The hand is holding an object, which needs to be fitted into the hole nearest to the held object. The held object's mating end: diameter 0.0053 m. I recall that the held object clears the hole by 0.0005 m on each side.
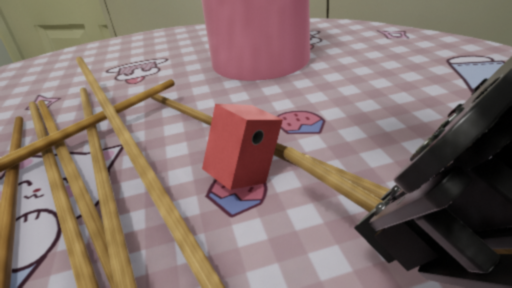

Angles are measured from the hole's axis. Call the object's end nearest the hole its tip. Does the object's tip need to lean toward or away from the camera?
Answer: It needs to lean away from the camera.
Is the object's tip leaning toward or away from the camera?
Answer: It's leaning toward the camera.
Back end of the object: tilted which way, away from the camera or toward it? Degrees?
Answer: Away from the camera, 4°
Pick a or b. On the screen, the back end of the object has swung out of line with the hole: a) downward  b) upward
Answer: a
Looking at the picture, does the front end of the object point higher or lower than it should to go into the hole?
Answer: higher
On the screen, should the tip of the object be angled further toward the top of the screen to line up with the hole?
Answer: No
